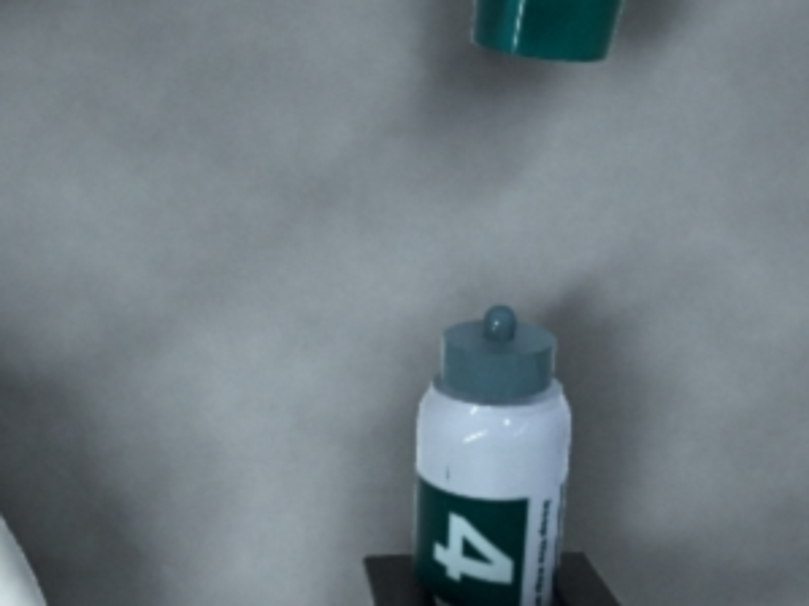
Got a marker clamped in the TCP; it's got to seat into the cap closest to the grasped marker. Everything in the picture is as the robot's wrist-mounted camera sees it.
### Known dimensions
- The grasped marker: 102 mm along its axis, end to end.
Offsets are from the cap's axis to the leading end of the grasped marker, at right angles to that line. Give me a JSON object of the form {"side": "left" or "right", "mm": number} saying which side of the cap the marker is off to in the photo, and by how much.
{"side": "right", "mm": 1.0}

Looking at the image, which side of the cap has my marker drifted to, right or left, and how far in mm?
Right, 1.0 mm

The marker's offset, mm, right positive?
1.0 mm

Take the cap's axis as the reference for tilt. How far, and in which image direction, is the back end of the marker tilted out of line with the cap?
6.5° to the right

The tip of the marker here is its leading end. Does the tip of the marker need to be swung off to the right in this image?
Yes.

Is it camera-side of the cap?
Yes.
